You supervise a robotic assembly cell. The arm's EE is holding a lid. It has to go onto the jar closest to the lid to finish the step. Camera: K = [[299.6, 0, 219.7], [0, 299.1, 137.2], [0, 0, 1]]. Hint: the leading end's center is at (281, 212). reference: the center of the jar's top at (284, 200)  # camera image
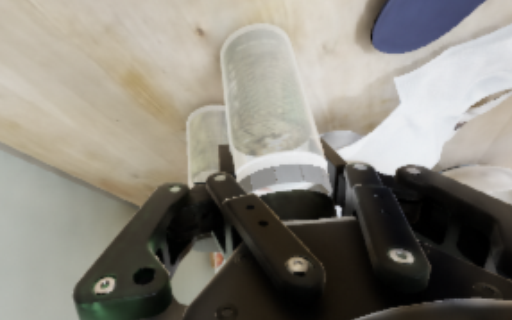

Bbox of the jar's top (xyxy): [238, 181, 331, 215]
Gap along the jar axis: 3.1 mm
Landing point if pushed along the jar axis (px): (280, 206)
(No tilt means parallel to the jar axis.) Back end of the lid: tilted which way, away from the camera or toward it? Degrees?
Toward the camera, 4°
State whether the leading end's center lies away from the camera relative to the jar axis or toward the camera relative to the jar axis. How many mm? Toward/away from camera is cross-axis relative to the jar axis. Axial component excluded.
Hard to tell from this view: probably between 1.0 mm toward and 10.0 mm away. I'd look again from closer, or from another side.
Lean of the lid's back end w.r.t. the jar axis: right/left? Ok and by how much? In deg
0°
